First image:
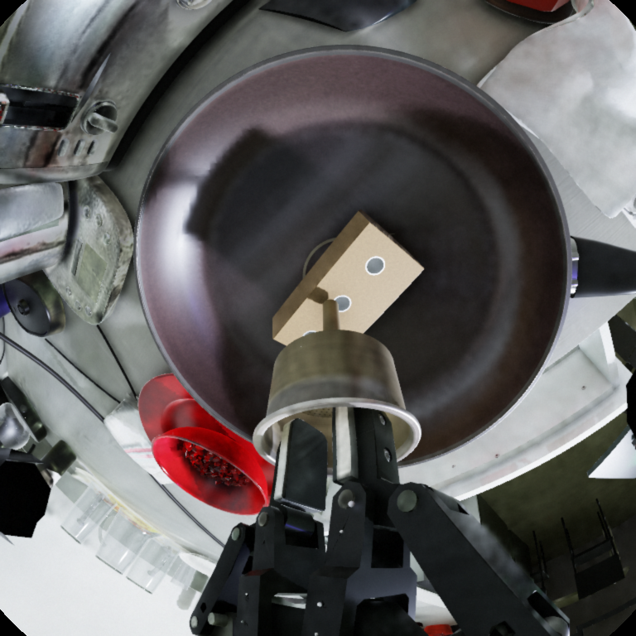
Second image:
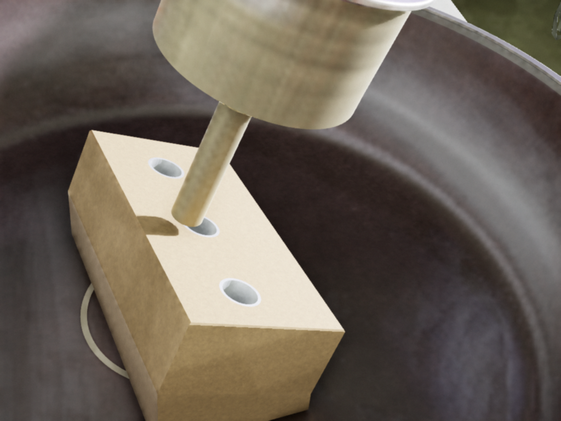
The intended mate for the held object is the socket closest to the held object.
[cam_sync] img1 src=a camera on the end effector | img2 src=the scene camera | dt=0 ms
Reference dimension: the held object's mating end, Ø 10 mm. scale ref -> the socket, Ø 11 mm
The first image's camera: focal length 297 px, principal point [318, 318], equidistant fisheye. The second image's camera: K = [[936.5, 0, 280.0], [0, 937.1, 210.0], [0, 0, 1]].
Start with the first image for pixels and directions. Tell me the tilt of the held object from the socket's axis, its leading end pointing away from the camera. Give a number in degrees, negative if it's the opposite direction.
-1
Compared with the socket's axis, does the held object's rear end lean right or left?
Left
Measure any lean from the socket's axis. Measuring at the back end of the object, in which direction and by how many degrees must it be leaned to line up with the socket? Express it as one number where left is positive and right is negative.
-8°
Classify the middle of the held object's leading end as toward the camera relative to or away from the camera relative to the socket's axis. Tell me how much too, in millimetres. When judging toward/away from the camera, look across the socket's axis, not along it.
Toward, 4.7 mm
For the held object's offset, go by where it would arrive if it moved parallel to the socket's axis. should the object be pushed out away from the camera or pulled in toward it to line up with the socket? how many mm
pushed out away from the camera, 4.7 mm
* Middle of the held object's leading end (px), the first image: [330, 305]
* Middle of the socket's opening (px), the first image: [341, 303]
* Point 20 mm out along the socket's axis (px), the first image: [348, 321]
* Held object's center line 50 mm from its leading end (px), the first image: [333, 365]
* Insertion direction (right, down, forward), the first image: [-0.13, -0.57, 0.81]
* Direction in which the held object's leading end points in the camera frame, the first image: [0.00, -0.63, 0.78]
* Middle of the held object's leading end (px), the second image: [186, 215]
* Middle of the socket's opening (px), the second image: [200, 225]
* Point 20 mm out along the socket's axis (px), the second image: [223, 171]
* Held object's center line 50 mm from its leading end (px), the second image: [248, 81]
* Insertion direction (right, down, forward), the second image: [-0.39, 0.82, 0.42]
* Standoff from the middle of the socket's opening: 4.8 mm
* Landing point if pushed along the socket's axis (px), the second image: [181, 228]
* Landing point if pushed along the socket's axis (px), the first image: [329, 301]
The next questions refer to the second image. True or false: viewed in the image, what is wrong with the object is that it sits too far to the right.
False
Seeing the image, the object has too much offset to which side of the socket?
The left
